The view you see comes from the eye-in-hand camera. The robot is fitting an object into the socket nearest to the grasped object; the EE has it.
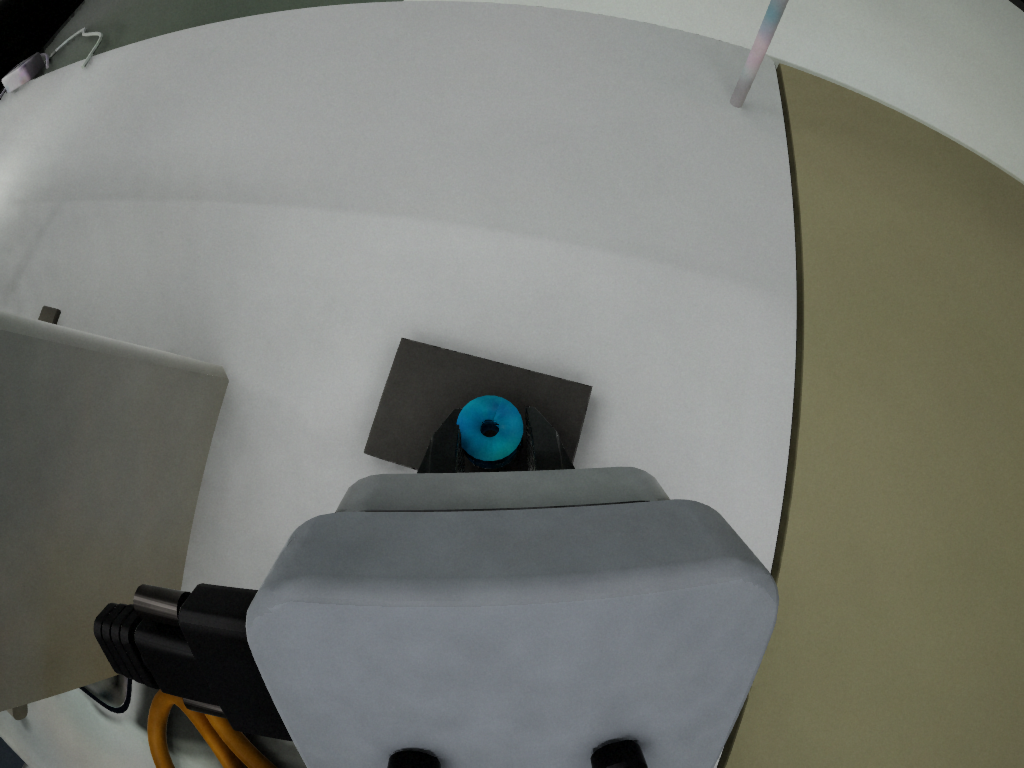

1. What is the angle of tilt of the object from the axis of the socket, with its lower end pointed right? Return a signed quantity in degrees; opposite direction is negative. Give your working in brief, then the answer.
Lower end at (490, 438)
10 mm back along its center line: (490, 432)
If it were straight, that would be at (488, 434)
The difference has a component of 1.9 px right
At about 3.15 px/mm, that's 1.9 / 3.15 = 0.6 mm
Its upper end leans asin(0.6 / 10) = 3° that way, so its lower end points left
So: -3
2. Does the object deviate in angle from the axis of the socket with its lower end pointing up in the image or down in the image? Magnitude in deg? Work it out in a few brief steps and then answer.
Lower end at (490, 438)
10 mm back along its center line: (490, 432)
If it were straight, that would be at (488, 434)
The difference has a component of 2.1 px up in the image
At about 3.12 px/mm, that's 2.1 / 3.12 = 0.7 mm
Its upper end leans asin(0.7 / 10) = 4° that way, so its lower end points down in the image
So: Down, 4°
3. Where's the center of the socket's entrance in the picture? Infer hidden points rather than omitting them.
(493, 442)
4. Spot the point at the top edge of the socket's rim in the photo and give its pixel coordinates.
(493, 412)
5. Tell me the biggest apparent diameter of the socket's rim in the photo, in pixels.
60 px
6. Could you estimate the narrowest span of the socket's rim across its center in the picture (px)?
59 px
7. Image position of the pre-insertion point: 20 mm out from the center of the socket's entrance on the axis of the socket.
(488, 433)
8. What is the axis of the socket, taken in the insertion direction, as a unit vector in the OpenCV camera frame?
[0.04, 0.25, 0.97]
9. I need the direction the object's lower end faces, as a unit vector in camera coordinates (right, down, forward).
[-0.02, 0.31, 0.95]
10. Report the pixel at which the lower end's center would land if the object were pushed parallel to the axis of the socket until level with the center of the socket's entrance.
(492, 442)
